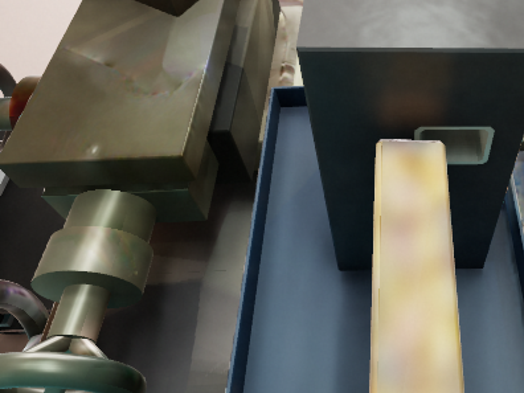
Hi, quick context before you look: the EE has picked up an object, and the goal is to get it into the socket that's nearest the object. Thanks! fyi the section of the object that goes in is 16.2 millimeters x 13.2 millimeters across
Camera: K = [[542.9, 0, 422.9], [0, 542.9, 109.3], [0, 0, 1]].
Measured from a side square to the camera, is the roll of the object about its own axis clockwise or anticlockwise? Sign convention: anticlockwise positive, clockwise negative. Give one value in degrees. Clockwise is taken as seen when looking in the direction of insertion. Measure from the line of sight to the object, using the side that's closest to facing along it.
-5.0
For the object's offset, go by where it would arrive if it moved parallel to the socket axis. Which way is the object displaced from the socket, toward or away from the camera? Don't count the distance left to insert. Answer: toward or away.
toward
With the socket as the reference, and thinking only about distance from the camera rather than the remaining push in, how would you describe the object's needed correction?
Further from the camera
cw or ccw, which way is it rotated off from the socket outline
cw
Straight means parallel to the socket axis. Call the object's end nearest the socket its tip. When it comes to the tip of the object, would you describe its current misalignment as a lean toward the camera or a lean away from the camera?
Toward
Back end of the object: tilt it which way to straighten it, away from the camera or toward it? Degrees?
Toward the camera, 6.7°
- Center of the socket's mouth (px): [452, 146]
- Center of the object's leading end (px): [409, 151]
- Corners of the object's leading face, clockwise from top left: [376, 136], [445, 138], [438, 164], [375, 163]
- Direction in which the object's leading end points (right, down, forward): [-0.03, -0.84, 0.54]
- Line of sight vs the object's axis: 61.5°
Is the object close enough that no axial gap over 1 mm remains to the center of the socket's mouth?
No
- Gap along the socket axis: 7.0 mm
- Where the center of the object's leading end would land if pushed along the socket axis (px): [408, 127]
